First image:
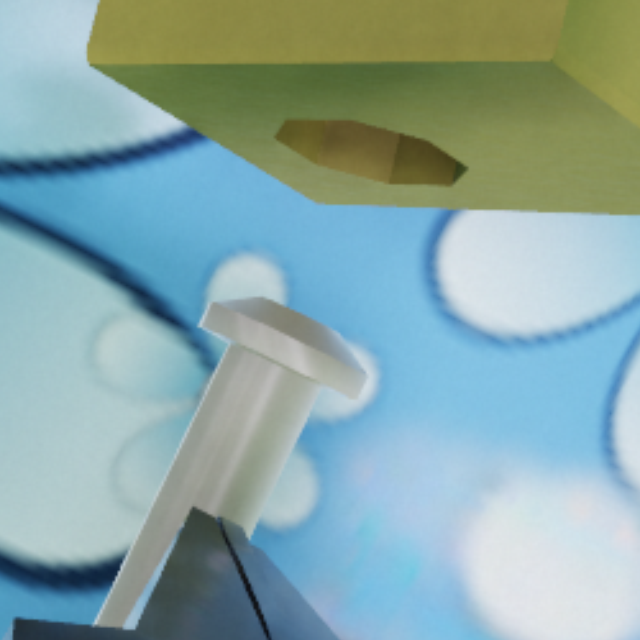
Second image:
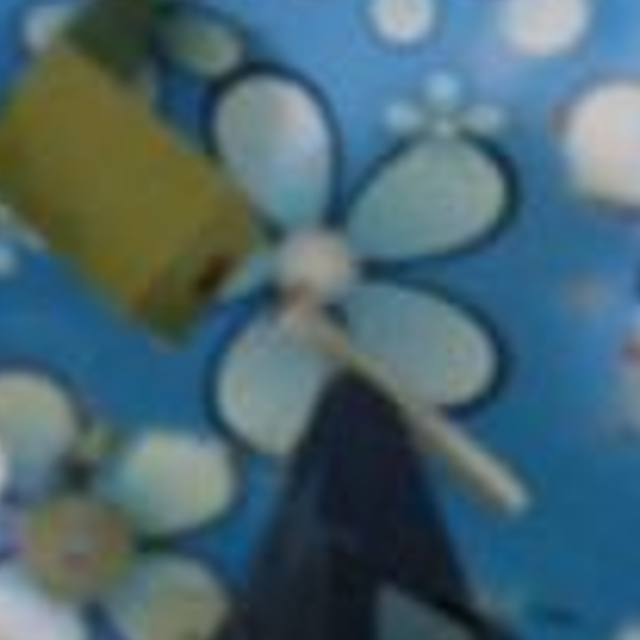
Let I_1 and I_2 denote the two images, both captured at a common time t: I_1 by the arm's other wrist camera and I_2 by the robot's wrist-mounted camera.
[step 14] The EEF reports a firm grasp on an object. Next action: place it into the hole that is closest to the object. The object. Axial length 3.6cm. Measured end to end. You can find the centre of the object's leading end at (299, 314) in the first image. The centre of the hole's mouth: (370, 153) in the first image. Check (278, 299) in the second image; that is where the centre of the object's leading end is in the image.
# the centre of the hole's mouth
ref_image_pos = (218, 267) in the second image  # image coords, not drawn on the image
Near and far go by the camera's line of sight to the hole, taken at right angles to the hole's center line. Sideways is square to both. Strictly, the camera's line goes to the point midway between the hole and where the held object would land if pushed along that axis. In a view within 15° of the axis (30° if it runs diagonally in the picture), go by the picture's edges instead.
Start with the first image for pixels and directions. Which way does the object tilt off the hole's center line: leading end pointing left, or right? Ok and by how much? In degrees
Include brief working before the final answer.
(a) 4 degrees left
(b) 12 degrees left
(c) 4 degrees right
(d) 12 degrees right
Leading end at (299, 314)
10 mm back along its center line: (204, 511)
If it were straight, that would be at (248, 525)
The difference has a component of 46.6 px left
At about 22.24 px/mm, that's 46.6 / 22.24 = 2.1 mm
Its tail end leans asin(2.1 / 10) = 12° that way, so its leading end points right
=> d
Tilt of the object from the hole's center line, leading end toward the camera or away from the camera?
Toward
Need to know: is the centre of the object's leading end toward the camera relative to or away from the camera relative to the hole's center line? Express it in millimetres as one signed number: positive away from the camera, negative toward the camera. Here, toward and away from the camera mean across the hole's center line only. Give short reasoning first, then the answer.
The first image: leading end at (299, 314), hole at (370, 153)
The second image: leading end at (278, 299), hole at (218, 267)
Let g be the gap along the axis, d the offset away from the first image's camera, and s the offset to the right in the first image
s ≈ -1.4 mm
In the first image it looks 7.9 mm out along the axis: 0.96 g + 0.28 d = 7.9
In the second image it looks -1.7 mm across the axis (down is positive): -0.77 d - 0.64 s = -1.7
Solving: g = 7.2 mm, d = 3.4 mm
=> 3.4
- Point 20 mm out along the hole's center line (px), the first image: (268, 583)
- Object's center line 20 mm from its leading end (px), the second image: (411, 413)
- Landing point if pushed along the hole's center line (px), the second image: (233, 261)
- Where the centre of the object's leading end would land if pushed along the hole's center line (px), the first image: (334, 165)
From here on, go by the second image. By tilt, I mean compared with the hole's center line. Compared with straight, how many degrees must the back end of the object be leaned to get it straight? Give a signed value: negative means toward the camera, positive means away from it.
-16°
